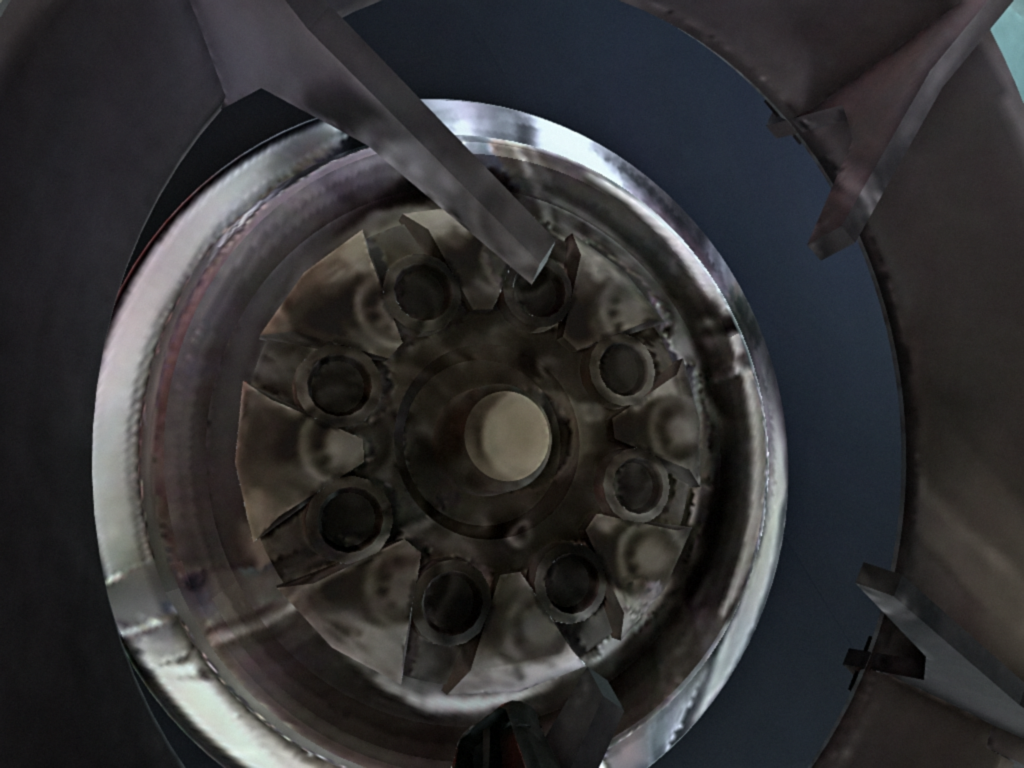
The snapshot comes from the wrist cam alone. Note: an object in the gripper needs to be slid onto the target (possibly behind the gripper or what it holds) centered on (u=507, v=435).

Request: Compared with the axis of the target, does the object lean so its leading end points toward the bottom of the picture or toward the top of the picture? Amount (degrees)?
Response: Up, 6°

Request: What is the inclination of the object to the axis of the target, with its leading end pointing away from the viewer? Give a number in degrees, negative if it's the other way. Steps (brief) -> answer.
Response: If it were straight, the object would be seen about 26° from end-on
It's seen about 34° from end-on
Its rear end leans 34 - 26 = 8° away from the viewer, so its leading end points toward the viewer
Final answer: -8

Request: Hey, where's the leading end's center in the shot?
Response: [587, 439]

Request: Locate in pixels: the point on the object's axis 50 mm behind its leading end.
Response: [751, 440]

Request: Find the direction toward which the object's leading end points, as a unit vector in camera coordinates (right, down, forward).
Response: [-0.48, 0.06, 0.88]

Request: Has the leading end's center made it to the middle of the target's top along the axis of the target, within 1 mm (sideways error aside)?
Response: No

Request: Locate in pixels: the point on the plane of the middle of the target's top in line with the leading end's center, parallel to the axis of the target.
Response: [513, 453]
